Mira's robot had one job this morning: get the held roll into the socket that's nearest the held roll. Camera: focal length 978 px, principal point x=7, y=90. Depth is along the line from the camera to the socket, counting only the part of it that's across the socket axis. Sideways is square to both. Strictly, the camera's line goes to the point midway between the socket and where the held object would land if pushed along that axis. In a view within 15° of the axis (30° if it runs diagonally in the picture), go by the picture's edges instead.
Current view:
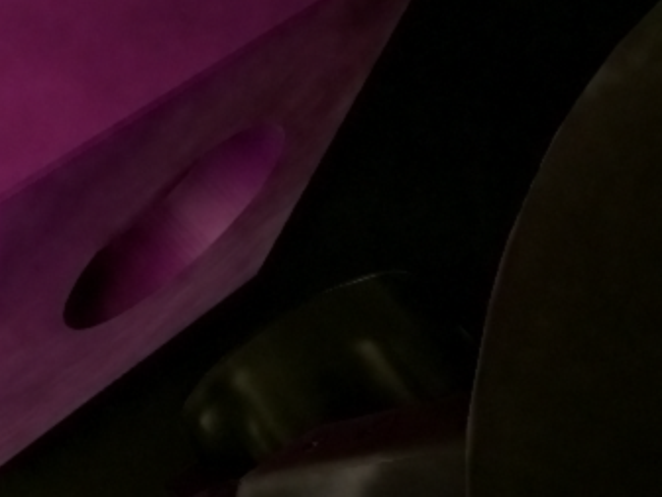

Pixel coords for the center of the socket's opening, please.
x=177, y=230
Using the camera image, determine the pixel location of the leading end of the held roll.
x=299, y=358
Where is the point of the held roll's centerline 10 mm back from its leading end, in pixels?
x=336, y=411
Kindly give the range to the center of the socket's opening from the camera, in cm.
18.1 cm
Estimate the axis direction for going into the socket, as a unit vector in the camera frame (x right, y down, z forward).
[-0.60, -0.66, 0.46]
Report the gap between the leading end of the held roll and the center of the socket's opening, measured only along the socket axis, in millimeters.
30 mm
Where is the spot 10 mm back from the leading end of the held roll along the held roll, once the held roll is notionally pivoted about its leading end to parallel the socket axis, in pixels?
x=345, y=407
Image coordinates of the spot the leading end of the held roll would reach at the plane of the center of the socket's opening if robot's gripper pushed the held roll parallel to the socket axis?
x=178, y=229
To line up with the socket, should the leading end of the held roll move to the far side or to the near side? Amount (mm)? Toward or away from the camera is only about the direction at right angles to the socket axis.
0 mm
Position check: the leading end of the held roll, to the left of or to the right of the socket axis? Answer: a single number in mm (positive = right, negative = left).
0
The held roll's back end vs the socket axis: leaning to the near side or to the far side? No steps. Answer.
near side
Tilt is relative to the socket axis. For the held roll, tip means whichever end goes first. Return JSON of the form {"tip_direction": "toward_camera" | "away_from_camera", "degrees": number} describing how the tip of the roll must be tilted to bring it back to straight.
{"tip_direction": "toward_camera", "degrees": 12}
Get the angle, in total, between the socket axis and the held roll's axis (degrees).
15°
